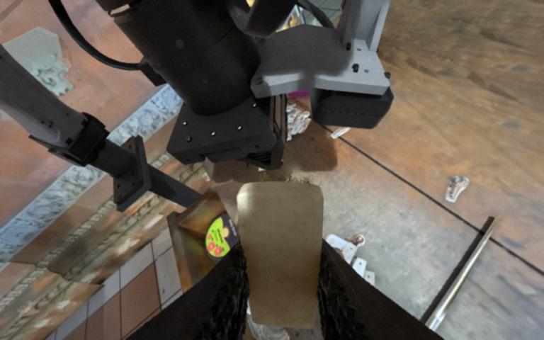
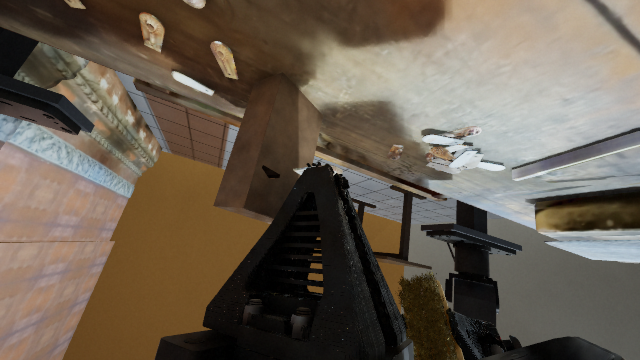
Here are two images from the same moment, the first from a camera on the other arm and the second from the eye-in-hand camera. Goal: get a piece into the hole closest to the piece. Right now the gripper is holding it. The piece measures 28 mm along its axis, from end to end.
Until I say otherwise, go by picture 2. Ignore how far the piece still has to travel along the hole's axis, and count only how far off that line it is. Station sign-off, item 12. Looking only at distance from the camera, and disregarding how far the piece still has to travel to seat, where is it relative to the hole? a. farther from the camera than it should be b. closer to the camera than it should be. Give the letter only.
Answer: a

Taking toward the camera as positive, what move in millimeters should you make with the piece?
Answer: 9 mm

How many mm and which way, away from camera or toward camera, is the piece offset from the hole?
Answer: 9 mm away from the camera.
